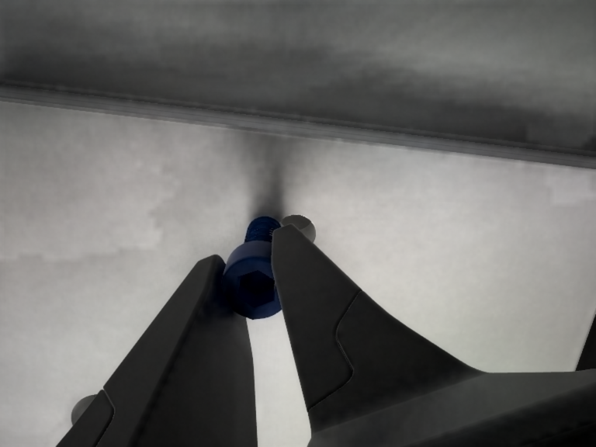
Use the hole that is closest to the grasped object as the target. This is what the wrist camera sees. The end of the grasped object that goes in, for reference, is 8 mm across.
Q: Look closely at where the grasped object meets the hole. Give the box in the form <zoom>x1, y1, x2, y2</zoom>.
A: <zoom>200, 160, 350, 310</zoom>
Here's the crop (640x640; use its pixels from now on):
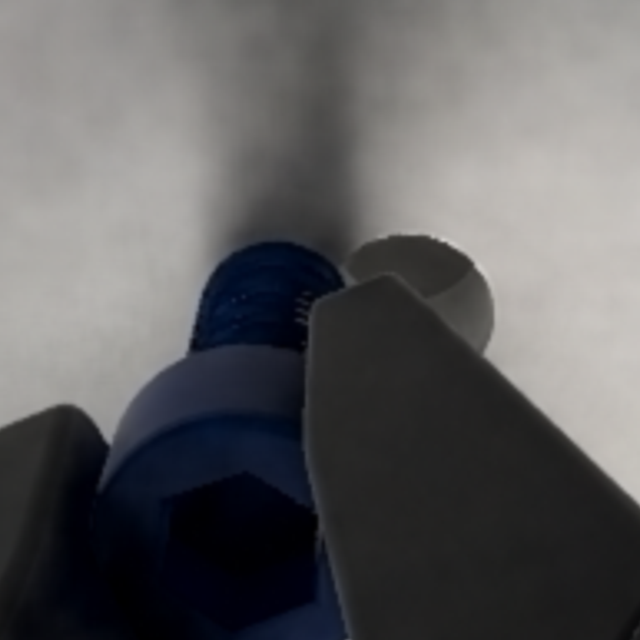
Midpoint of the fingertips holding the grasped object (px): (227, 448)
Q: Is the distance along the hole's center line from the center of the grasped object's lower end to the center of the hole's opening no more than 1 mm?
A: Yes
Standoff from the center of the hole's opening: 0.5 mm
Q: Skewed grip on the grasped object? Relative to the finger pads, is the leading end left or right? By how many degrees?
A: 0°
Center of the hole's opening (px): (408, 315)
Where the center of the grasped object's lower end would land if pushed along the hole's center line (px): (277, 305)
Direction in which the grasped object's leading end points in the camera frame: [0.00, -0.34, 0.94]
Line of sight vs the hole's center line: 21°
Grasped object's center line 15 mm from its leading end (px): (258, 422)
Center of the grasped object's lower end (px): (276, 308)
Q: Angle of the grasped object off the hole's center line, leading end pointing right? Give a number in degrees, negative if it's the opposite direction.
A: 0
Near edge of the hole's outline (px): (415, 235)
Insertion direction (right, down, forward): [0.00, -0.35, 0.94]
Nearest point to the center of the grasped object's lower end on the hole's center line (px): (408, 319)
